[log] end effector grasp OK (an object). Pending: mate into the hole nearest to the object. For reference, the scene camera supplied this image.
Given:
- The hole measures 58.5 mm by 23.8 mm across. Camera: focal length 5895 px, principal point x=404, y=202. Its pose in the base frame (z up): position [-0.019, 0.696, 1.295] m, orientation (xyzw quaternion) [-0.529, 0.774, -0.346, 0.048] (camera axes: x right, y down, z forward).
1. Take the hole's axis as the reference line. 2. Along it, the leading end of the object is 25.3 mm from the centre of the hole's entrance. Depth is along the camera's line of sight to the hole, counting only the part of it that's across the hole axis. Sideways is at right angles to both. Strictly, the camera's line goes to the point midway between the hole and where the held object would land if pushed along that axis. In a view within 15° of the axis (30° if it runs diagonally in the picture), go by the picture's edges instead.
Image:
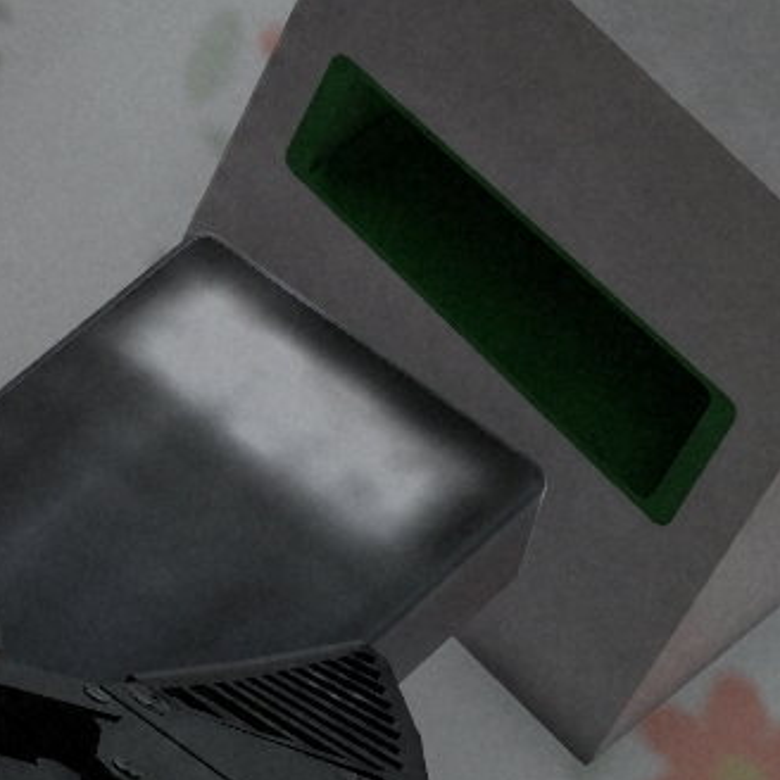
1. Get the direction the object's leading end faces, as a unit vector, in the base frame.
[0.39, -0.92, 0.05]
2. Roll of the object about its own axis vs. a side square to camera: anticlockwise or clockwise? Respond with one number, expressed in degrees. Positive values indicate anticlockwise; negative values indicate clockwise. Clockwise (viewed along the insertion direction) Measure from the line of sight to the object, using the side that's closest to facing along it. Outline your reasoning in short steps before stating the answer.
Across its leading end, its midline runs from x=197, y=259 to x=541, y=519
Square to the camera, that would run from x=220, y=216 to x=514, y=559
So it's rolled about 21° anticlockwise
=> +21
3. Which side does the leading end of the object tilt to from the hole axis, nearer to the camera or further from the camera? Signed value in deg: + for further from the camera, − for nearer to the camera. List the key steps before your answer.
If it were straight, the object would be seen about 54° from end-on
It's seen about 56° from end-on
Its rear end leans 56 - 54 = 2° further from the camera, so its leading end points nearer to the camera
=> -2
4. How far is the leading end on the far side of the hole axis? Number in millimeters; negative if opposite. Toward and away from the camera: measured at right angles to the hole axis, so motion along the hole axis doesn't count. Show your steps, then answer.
Leading end at x=367, y=387, hole at x=505, y=282
Gap along the axis ≈ 25.3 mm
Pushed straight in, it lands at x=505, y=285
Its miss has a component of 1.9 px further from the camera
Scale that way ≈ 5.15 px/mm
Offset = 1.9 / 5.15 = 0.4 mm
=> +0.4
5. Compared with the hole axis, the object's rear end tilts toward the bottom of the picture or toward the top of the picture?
Down
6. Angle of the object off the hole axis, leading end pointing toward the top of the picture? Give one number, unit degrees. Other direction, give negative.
+3
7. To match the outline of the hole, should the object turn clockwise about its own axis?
Yes
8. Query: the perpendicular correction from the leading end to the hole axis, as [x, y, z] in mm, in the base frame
[0.2, 0.1, 0.4]
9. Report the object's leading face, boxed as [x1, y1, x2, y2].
[189, 234, 550, 554]
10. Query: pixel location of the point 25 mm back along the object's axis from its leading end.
x=229, y=506
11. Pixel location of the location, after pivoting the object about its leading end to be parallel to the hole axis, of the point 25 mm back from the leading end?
x=224, y=493
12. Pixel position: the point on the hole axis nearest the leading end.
x=367, y=384
